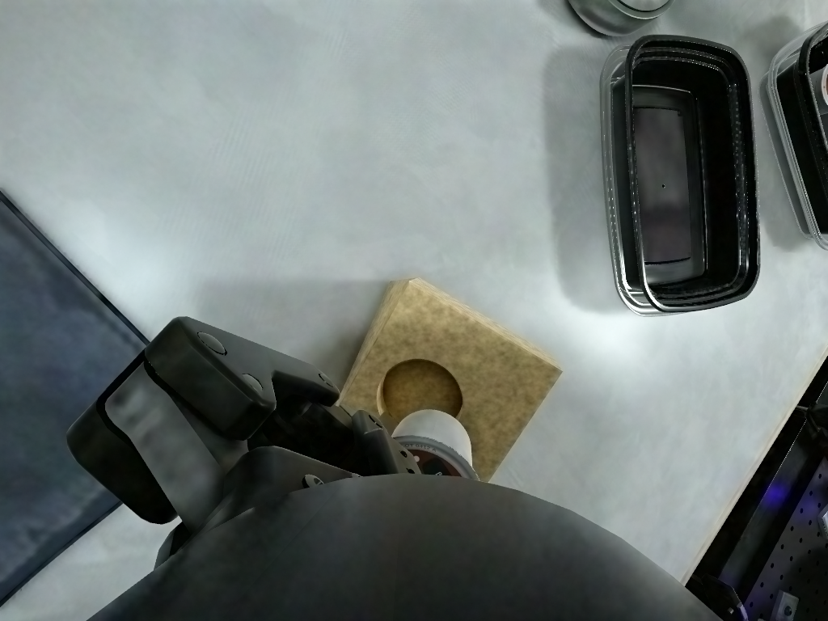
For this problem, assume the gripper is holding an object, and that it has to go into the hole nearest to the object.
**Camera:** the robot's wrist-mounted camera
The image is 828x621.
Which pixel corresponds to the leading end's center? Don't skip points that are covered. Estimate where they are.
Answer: (431, 446)
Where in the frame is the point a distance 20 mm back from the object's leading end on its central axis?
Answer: (425, 467)
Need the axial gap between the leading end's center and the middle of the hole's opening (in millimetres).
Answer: 19.1 mm
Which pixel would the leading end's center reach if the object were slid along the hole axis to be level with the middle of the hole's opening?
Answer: (435, 429)
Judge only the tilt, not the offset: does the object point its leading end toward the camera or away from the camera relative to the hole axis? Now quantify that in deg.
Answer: toward, 1°
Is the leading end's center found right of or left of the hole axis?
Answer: right
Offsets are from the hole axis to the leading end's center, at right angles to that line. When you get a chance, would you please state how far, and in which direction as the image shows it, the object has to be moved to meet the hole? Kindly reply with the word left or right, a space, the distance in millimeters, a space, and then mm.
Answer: left 12.7 mm
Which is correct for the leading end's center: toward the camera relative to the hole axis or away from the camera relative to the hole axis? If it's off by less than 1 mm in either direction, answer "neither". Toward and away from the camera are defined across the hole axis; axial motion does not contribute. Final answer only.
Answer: away
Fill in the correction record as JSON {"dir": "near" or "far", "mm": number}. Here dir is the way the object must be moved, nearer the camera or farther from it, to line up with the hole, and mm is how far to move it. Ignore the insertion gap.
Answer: {"dir": "near", "mm": 11.4}
